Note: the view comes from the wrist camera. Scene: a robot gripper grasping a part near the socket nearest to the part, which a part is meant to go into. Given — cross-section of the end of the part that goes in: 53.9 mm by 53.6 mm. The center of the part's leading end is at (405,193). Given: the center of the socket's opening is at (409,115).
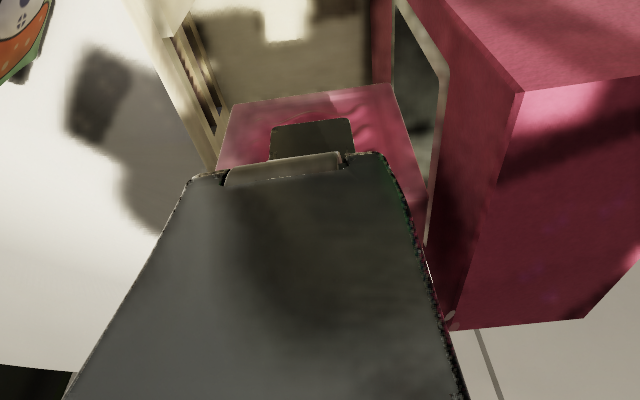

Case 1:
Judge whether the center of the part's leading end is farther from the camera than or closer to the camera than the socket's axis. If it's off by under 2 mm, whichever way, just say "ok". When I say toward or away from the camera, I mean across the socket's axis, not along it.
Closer
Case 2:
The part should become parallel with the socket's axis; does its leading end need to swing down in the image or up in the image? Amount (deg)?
0.8° up
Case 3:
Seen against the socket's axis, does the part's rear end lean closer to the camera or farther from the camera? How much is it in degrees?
0.7° farther
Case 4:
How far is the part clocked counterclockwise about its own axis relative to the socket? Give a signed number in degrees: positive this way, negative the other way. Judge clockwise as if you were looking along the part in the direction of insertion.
0.1
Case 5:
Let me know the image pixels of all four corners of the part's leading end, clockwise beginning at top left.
(392,80), (433,196), (417,305), (391,192)
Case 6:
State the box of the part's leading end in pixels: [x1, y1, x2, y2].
[391, 80, 433, 305]
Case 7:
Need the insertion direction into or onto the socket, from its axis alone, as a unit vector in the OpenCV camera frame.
[0.99, -0.13, -0.07]
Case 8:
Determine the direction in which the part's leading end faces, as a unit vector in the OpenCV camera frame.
[0.99, -0.11, -0.08]
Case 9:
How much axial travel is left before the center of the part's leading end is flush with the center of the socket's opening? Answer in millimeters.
6.2 mm
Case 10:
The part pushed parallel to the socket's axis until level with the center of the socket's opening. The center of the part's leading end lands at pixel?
(424,191)
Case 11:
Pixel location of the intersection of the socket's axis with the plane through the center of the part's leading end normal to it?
(391,117)
